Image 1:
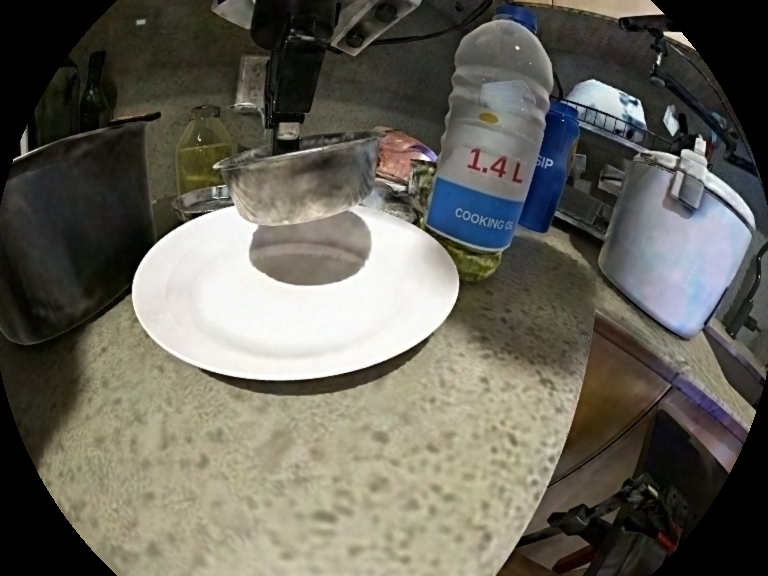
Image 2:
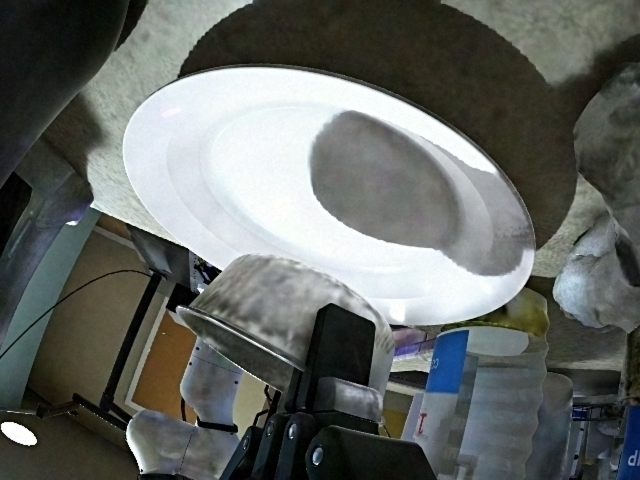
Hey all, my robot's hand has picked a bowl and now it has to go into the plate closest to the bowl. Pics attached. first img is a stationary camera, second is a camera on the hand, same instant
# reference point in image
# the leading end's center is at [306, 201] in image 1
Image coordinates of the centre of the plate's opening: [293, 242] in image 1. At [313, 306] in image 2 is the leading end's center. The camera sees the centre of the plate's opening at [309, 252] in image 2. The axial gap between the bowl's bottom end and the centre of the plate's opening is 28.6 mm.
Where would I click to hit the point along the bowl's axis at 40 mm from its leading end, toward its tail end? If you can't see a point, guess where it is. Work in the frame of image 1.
[297, 145]
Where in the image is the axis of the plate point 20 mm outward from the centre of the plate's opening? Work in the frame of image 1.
[293, 216]
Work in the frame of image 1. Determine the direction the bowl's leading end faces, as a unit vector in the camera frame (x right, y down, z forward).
[0.05, 0.80, 0.60]
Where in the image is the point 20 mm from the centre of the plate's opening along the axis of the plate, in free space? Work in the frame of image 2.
[298, 285]
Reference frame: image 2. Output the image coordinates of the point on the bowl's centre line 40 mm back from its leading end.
[275, 373]
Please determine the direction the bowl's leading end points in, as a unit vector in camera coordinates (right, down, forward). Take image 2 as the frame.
[0.44, -0.73, 0.52]
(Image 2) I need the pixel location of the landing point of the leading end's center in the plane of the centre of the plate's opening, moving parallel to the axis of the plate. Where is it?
[328, 258]
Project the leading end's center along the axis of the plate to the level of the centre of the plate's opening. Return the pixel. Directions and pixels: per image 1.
[304, 238]
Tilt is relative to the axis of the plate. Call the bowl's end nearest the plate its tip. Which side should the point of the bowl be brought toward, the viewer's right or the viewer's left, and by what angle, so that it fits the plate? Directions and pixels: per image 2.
The viewer's left, 11°
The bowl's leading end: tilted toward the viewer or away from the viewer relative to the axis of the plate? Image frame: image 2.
away
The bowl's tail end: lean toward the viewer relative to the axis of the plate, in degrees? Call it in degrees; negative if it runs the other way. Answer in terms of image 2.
7
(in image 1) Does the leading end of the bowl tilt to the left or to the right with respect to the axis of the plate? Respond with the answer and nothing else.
right
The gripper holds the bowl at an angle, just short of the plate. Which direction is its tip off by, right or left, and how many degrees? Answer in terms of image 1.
Right, 13 degrees
